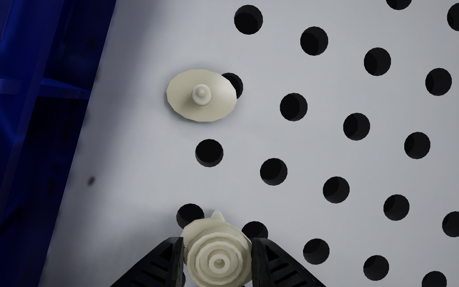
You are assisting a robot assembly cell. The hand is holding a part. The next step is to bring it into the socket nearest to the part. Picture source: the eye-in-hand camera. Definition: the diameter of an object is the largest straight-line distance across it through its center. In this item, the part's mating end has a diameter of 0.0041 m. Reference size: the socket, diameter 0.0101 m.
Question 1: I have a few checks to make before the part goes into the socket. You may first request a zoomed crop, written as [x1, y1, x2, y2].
[160, 150, 280, 270]
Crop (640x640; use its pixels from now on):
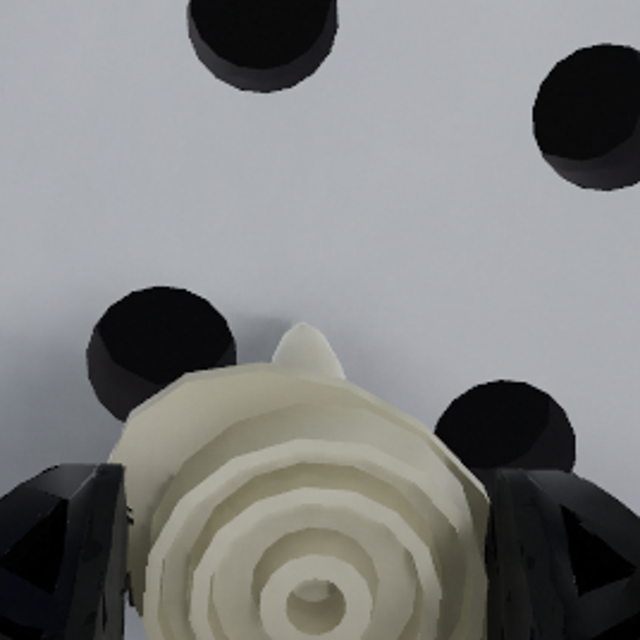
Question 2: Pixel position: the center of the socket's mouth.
(162, 359)
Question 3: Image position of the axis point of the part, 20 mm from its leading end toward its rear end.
(308, 445)
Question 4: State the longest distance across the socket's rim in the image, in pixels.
150 px
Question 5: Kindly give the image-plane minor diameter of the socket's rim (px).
145 px
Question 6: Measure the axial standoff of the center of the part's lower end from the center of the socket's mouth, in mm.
2.4 mm
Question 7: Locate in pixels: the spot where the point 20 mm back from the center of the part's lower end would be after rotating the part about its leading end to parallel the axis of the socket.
(314, 414)
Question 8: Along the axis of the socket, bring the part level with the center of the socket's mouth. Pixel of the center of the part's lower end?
(300, 311)
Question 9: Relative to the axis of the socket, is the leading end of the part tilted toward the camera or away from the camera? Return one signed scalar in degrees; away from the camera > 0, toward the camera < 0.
-5.3
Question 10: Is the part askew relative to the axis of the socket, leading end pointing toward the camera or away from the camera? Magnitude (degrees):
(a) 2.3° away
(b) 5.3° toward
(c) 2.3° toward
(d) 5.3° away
b
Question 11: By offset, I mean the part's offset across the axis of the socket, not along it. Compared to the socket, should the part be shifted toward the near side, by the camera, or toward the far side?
Toward the far side, 3.2 mm.
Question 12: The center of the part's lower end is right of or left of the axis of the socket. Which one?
right
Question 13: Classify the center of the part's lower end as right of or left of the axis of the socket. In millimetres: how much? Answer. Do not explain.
right, 9.5 mm
